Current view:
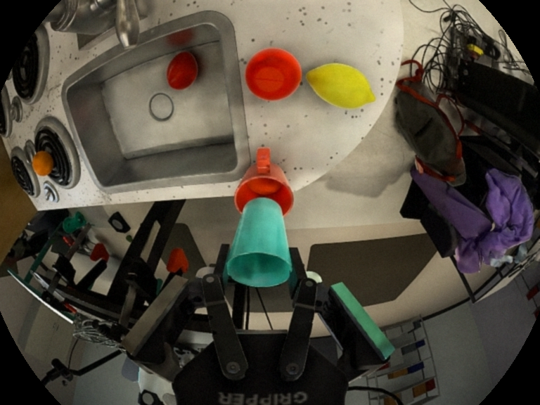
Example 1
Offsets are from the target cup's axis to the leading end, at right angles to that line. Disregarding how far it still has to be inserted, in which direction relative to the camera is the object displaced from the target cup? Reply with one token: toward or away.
away
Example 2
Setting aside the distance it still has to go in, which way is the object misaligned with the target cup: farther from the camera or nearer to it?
Farther
